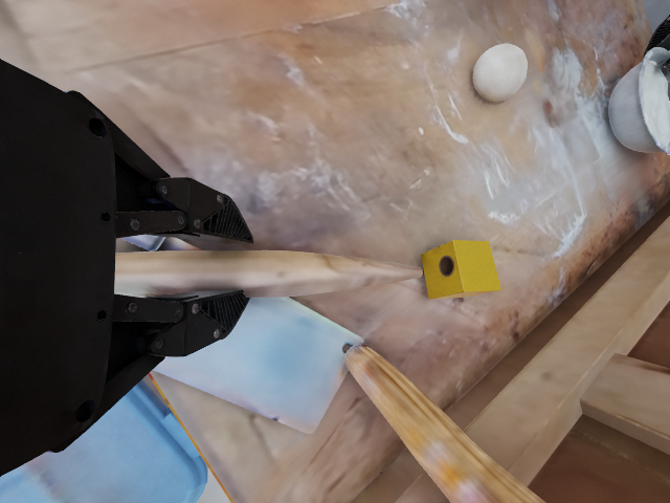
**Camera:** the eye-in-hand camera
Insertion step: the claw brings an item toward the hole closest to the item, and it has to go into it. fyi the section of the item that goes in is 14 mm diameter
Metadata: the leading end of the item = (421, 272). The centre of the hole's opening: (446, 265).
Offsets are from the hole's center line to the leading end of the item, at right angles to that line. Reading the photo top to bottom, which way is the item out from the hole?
Toward the bottom
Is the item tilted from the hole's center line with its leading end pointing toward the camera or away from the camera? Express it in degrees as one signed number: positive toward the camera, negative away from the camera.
0
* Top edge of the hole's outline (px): (446, 257)
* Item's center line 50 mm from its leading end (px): (370, 272)
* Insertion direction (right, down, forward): [0.93, 0.01, 0.37]
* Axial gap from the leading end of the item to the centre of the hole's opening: 29 mm
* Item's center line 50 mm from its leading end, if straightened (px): (370, 273)
